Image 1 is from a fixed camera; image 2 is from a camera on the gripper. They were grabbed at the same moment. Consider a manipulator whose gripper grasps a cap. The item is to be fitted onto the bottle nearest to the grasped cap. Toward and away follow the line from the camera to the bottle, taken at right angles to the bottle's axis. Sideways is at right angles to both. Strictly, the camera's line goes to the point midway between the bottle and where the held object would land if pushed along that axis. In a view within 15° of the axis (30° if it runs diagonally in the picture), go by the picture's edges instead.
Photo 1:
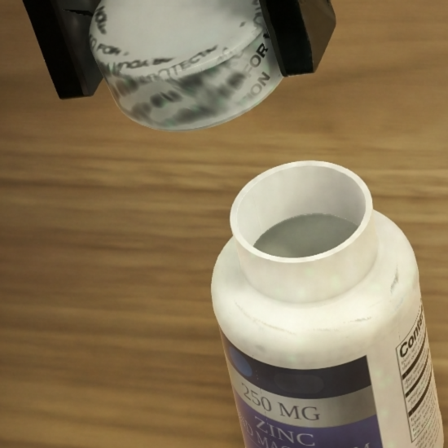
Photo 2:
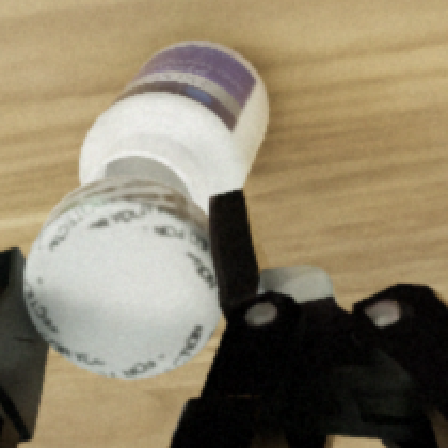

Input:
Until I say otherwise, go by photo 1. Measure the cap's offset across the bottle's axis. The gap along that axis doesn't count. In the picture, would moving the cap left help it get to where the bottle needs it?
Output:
No

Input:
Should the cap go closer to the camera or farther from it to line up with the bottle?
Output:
Farther

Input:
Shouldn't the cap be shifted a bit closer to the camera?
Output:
No

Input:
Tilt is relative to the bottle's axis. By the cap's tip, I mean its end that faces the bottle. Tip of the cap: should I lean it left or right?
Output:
Left.

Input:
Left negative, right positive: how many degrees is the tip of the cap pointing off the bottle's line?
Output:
8°

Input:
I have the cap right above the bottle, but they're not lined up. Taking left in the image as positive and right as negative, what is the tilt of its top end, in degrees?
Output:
8°

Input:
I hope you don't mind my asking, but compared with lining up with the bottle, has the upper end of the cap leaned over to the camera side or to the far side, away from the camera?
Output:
Far side
